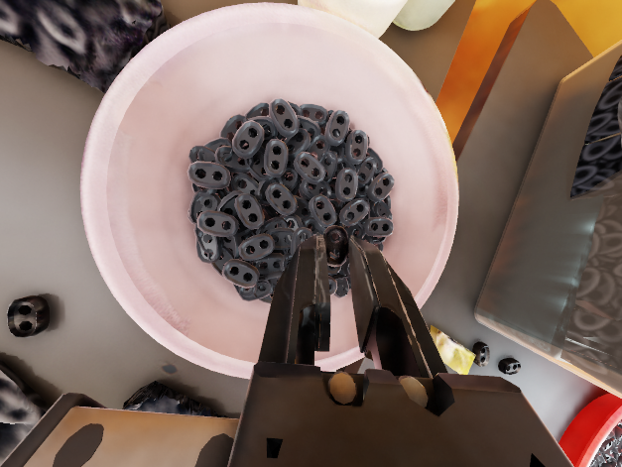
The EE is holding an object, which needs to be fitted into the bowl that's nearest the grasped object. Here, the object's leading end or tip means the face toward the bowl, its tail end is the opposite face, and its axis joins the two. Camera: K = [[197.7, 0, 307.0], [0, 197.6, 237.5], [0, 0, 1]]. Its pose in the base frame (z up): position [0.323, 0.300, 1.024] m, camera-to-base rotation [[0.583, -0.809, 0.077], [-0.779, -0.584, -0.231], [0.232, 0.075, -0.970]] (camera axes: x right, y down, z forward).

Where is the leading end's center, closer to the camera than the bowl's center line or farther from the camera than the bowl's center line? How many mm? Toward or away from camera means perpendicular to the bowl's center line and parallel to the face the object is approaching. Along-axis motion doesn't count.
farther, 11.7 mm

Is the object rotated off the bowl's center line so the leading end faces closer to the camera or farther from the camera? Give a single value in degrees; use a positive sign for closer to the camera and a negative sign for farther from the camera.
-16

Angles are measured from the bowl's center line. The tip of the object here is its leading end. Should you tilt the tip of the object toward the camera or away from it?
toward

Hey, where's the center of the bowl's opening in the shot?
[312, 202]

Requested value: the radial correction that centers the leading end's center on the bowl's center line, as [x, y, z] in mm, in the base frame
[11.8, 23.1, 0.0]

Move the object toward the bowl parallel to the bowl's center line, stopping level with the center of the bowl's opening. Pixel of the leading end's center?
[331, 244]

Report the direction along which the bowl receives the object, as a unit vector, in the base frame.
[0.00, 0.00, -1.00]

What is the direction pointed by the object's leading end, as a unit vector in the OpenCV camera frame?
[0.05, -0.07, 1.00]

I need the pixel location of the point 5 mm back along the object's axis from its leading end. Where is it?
[335, 246]

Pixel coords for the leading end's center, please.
[334, 245]

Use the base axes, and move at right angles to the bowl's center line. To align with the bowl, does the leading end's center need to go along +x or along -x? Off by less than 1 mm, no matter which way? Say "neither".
+x

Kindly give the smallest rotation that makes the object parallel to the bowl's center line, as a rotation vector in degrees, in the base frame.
[13, 10, 0]

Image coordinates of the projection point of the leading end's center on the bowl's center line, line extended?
[314, 201]

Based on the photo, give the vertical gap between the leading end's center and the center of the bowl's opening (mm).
4.4 mm
